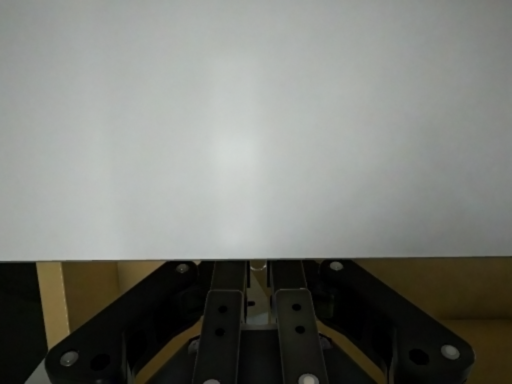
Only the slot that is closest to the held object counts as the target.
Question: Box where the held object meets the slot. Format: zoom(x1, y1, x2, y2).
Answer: zoom(210, 250, 320, 360)
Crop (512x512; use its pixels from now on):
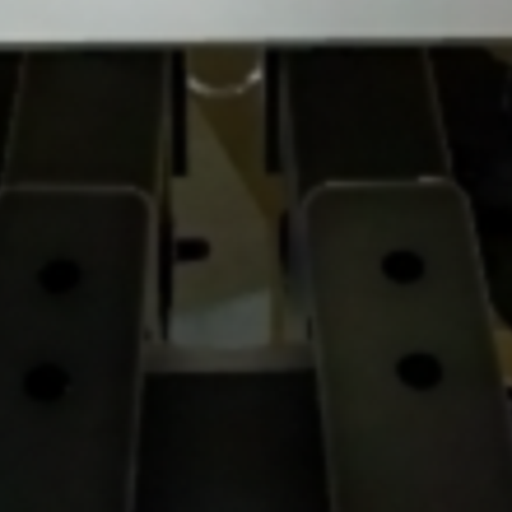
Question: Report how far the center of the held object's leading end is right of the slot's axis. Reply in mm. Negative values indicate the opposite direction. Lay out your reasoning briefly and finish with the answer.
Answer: Leading end at [222, 97], slot at [140, 251]
Gap along the axis ≈ 21.7 mm
Pushed straight in, it lands at [222, 276]
Its miss has a component of 81.8 px right
Scale that way ≈ 8.74 px/mm
Offset = 81.8 / 8.74 = 9.4 mm
Answer: 9.4
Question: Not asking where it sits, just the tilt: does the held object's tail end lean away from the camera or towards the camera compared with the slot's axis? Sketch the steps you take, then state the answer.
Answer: If it were straight, the held object would be seen about 66° from end-on
It's seen about 57° from end-on
Its tail end leans 66 - 57 = 9° towards the camera, so its leading end points away from the camera
Answer: Towards
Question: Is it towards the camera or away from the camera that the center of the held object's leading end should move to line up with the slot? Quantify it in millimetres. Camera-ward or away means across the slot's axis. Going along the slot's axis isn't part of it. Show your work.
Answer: Leading end at [222, 97], slot at [140, 251]
Gap along the axis ≈ 21.7 mm
Pushed straight in, it lands at [222, 276]
Its miss has a component of 25.6 px towards the camera
Scale that way ≈ 4.32 px/mm
Offset = 25.6 / 4.32 = 5.9 mm
Answer: 5.9 mm away
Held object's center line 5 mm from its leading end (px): [223, 58]
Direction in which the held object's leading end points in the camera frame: [0.00, 0.93, 0.38]
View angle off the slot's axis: 62°
